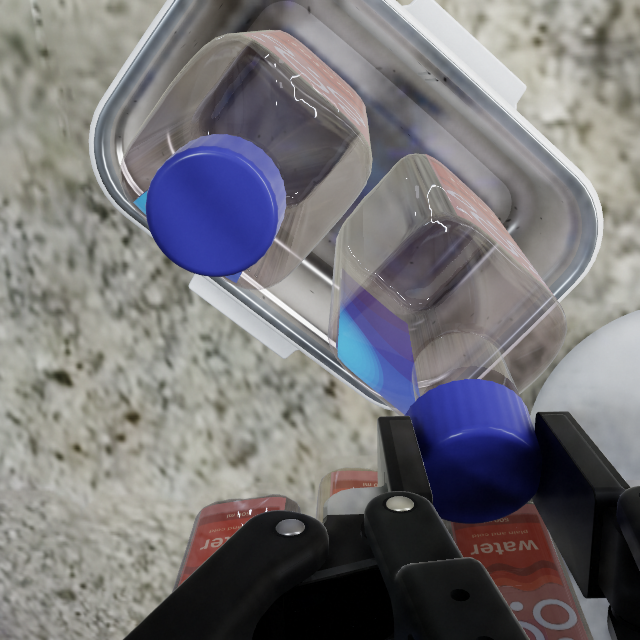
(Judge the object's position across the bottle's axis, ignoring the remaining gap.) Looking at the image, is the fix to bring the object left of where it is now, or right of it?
The fix is to bring it right.
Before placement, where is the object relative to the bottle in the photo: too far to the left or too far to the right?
It's too far to the left.
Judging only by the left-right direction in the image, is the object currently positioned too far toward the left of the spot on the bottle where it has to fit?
Yes
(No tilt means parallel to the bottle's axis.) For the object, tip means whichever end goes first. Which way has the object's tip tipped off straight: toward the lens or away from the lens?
Toward the lens, by 12°.
